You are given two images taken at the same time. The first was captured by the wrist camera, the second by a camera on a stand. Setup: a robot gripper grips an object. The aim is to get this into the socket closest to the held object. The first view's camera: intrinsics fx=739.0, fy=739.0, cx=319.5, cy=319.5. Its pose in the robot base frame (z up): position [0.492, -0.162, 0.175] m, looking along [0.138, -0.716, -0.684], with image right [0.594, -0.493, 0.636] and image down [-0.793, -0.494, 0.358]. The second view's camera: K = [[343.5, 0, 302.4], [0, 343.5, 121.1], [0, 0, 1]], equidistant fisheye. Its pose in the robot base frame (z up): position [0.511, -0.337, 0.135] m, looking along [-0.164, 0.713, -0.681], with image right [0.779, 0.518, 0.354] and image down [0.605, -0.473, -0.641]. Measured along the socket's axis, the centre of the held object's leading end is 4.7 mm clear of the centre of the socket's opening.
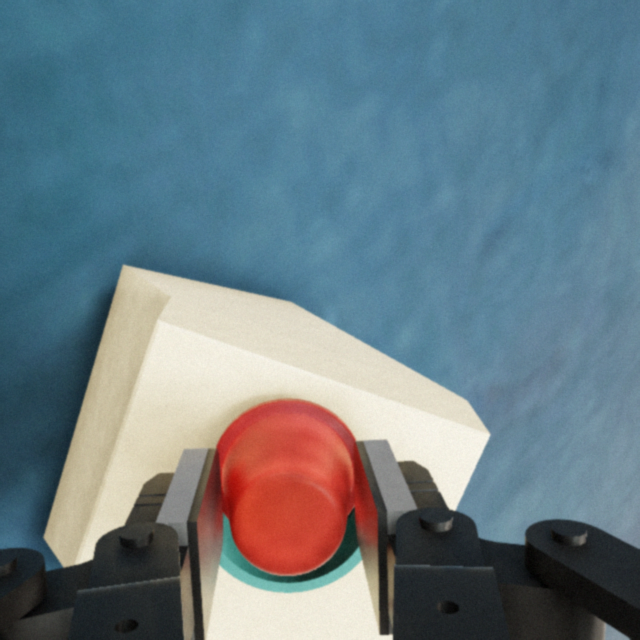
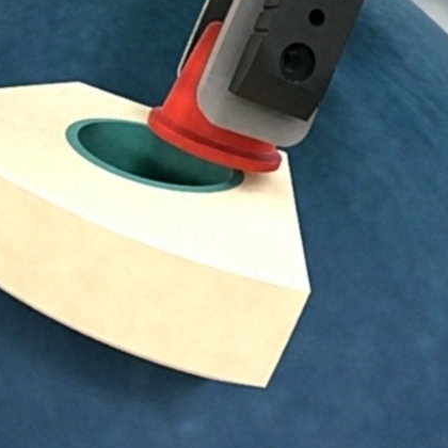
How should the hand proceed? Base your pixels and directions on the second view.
Swing the object's back end 3° left, pivoting on its leading end. Shift the object 12.7 mm left and 2.8 mm closer to the camera. Then push it straight in.
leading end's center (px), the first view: (287, 470)
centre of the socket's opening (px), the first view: (290, 512)
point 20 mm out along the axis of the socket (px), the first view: (291, 560)
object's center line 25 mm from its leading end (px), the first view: (288, 522)
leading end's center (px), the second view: (213, 142)
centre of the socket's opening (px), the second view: (156, 149)
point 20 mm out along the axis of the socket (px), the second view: (179, 65)
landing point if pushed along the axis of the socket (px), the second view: (208, 160)
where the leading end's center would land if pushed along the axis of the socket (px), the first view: (287, 461)
